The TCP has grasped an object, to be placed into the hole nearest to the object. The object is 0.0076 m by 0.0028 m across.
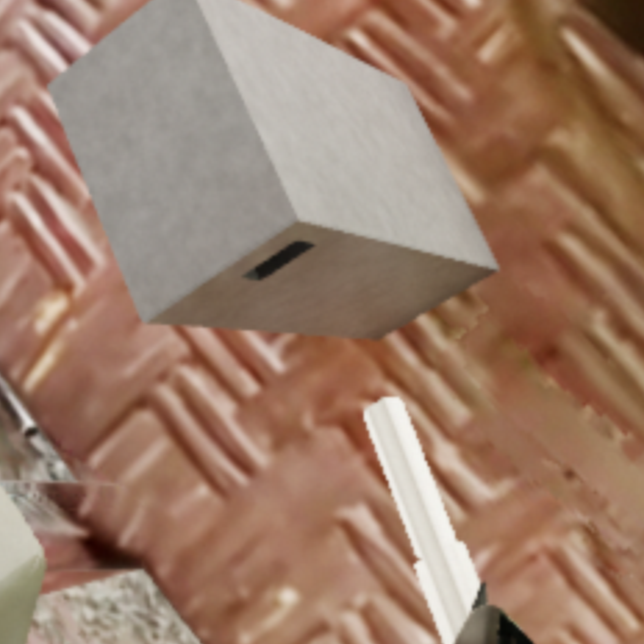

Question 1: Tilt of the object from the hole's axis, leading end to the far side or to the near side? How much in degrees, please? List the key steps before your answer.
If it were straight, the object would be seen about 79° from end-on
It's seen about 71° from end-on
Its tail end leans 79 - 71 = 8° to the near side, so its leading end points to the far side
So: 8 degrees to the far side

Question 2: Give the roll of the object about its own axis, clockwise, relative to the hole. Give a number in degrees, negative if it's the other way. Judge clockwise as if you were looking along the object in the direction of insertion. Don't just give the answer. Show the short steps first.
Across its leading end, its midline runs from (367, 412) to (394, 394)
Matched to the hole, that would run from (365, 411) to (395, 394)
So it's rolled about 9° counterclockwise
So: -9

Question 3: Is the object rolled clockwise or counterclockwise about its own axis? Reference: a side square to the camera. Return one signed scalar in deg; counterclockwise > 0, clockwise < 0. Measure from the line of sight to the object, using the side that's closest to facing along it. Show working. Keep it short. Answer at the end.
Across its leading end, its midline runs from (367, 412) to (394, 394)
Square to the camera, that would run from (363, 410) to (398, 396)
So it's rolled about 33° counterclockwise
So: 33

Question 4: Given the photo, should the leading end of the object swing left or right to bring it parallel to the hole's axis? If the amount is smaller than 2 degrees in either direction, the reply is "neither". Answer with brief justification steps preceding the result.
Leading end at (380, 403)
30 mm back along its center line: (453, 592)
If it were straight, that would be at (465, 589)
The difference has a component of 12.7 px left
At about 7.0 px/mm, that's 12.7 / 7.0 = 1.8 mm
Its tail end leans asin(1.8 / 30) = 3° that way, so its leading end points right
So: Left

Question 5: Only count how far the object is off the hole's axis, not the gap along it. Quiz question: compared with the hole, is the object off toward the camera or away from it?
Away from it

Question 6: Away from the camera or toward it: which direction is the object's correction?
Toward the camera.
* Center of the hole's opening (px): (278, 260)
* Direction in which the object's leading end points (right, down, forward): [-0.35, -0.91, 0.23]
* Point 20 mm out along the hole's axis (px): (332, 380)
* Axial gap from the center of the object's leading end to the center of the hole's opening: 25.3 mm
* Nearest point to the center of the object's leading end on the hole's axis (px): (346, 412)
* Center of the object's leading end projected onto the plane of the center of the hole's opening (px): (312, 254)
